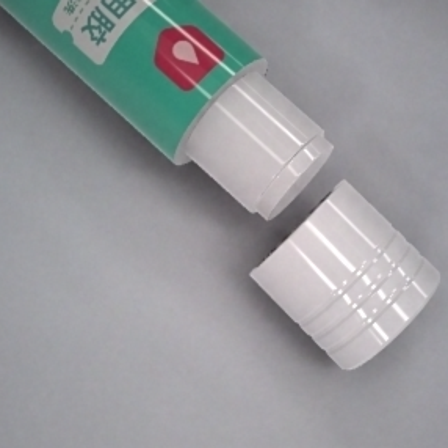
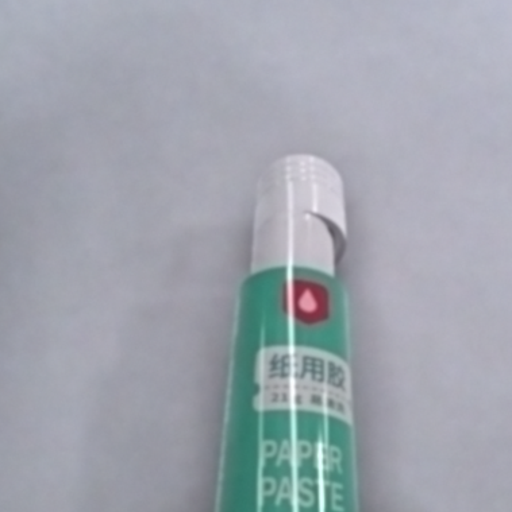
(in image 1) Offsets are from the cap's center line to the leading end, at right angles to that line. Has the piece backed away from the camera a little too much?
No
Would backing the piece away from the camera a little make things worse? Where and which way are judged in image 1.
No
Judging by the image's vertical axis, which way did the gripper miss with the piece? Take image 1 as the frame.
Up
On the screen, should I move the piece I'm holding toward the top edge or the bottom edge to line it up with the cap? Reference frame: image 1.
bottom
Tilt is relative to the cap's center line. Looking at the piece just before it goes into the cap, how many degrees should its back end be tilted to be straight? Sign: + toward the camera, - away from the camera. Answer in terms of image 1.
+6°
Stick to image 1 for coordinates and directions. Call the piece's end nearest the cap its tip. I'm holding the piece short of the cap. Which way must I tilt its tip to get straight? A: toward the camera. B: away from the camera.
B
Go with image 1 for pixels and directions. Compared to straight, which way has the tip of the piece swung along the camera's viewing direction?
Toward the camera
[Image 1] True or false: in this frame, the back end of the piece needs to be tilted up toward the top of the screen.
True
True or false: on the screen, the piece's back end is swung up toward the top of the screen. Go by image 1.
False
